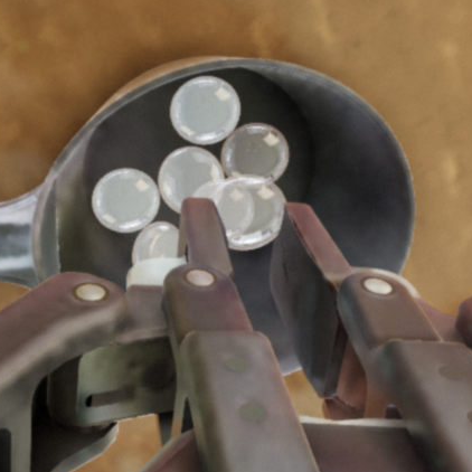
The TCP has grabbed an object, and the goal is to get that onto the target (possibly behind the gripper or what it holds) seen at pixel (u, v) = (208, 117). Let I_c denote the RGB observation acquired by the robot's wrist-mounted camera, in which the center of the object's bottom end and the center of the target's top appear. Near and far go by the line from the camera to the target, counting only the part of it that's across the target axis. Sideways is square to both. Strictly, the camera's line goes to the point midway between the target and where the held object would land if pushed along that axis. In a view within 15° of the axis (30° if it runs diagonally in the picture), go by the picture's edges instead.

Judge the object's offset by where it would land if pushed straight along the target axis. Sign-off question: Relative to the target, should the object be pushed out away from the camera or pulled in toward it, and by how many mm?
In toward the camera, 9.5 mm

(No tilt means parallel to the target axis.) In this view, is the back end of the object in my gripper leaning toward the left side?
Yes

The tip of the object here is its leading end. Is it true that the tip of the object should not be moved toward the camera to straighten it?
Yes

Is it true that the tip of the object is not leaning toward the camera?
No
